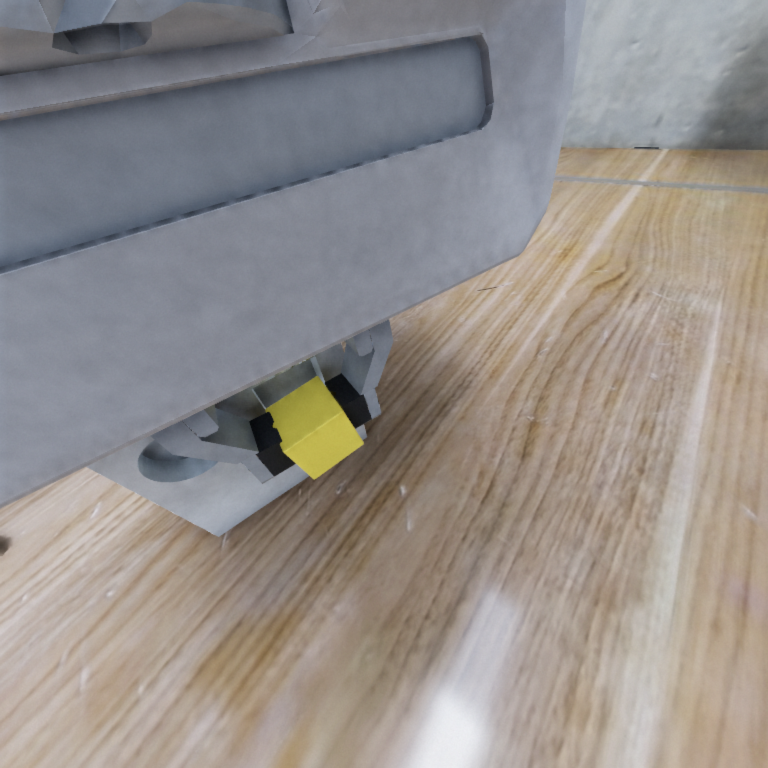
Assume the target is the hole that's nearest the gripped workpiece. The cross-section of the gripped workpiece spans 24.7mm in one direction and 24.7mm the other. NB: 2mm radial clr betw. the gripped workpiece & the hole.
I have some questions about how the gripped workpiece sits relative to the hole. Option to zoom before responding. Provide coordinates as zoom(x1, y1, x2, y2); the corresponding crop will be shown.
zoom(240, 350, 380, 490)
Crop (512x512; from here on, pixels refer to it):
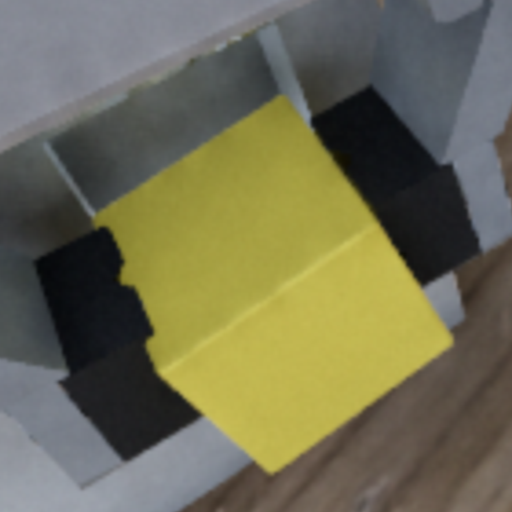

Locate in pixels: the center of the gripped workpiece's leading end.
x=239, y=215

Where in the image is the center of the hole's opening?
x=204, y=161

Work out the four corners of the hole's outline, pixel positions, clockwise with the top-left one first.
x=40, y=143, x=275, y=21, x=333, y=175, x=139, y=289

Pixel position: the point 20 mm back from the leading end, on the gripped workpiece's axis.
x=304, y=327

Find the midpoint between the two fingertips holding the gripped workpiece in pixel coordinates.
x=296, y=323

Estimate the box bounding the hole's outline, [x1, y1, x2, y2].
[40, 21, 333, 289]

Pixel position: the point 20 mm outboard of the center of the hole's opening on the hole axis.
x=277, y=265

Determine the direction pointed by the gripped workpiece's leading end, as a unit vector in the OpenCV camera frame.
[-0.53, -0.54, 0.66]

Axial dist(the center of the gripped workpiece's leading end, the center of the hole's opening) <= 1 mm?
no

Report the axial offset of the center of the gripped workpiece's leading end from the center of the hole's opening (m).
0.009 m

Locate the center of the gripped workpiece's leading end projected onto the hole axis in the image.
x=235, y=205

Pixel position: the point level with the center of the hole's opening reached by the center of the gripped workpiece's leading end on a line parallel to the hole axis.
x=208, y=171

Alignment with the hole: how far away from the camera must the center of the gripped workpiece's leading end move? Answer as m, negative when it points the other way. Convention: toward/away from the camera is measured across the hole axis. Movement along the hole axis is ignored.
-0.002

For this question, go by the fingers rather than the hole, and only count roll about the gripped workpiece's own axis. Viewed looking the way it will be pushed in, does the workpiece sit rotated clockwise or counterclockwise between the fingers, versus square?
counterclockwise

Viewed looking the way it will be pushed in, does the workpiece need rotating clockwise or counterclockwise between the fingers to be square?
clockwise

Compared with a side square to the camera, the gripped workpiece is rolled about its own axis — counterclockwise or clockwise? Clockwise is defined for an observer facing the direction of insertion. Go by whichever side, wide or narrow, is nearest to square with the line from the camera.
counterclockwise

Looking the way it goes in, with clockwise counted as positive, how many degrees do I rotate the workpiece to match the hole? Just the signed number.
+8.3

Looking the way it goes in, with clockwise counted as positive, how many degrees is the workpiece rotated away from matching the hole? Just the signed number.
-8.3

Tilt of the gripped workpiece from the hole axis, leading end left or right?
right

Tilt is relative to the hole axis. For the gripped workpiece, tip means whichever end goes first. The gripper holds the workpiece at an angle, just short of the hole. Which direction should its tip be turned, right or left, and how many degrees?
Left, 3.1 degrees
